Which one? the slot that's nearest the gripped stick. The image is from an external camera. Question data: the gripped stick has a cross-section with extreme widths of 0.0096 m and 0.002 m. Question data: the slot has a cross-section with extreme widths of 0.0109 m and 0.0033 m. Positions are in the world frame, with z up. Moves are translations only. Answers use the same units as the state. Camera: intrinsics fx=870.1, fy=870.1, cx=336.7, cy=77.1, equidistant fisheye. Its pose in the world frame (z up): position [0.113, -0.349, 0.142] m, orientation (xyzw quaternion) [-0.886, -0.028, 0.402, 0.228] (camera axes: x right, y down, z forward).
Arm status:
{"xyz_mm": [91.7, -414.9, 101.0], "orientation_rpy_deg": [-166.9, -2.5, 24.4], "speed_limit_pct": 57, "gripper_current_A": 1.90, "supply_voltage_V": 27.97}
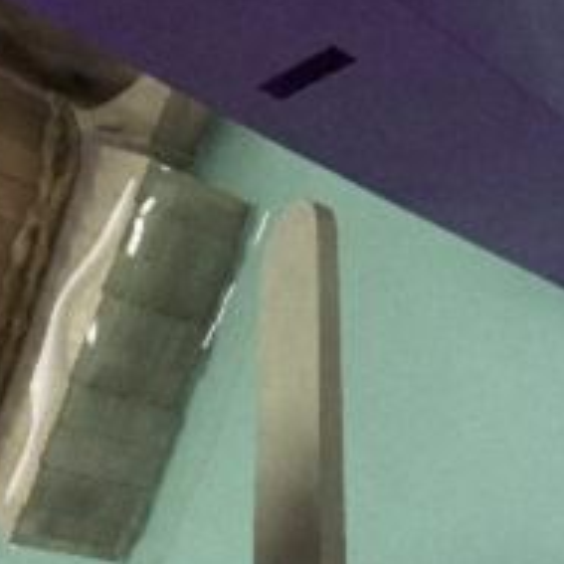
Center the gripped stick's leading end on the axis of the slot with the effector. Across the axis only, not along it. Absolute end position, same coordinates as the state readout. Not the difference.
[91.5, -415.0, 101.1]
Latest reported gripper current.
1.90 A
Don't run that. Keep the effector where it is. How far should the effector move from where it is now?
[0.0, 0.0, 0.0]
